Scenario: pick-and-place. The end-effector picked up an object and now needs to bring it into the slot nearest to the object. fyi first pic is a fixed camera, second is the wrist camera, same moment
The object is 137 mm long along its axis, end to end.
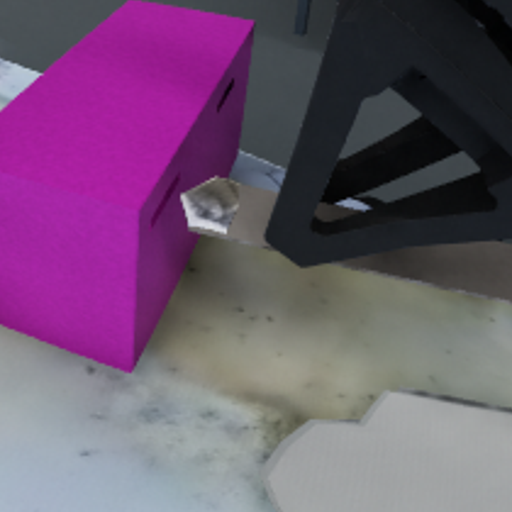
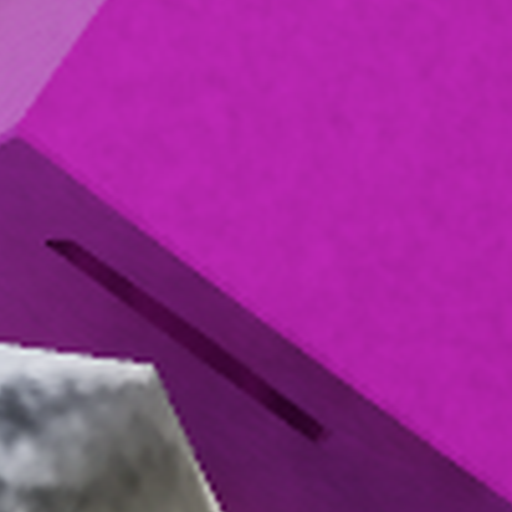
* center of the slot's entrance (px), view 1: (165, 199)
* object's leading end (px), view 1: (180, 197)
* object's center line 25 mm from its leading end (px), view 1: (262, 215)
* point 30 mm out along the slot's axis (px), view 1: (259, 224)
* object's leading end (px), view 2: (147, 367)
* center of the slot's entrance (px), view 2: (194, 341)
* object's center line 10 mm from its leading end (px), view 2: (79, 473)
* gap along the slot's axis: 6 mm
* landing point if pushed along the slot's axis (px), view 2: (185, 308)
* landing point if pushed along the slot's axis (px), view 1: (162, 192)

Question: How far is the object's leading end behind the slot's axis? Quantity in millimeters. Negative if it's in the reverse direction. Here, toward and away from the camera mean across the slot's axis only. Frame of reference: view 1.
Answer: -6

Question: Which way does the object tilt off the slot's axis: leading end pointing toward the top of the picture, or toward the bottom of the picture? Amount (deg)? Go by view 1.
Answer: 2 degrees down

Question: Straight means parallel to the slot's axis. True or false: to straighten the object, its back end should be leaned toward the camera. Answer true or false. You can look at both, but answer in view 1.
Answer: false

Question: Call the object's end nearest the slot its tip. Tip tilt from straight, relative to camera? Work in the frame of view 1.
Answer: 2° away from the camera.
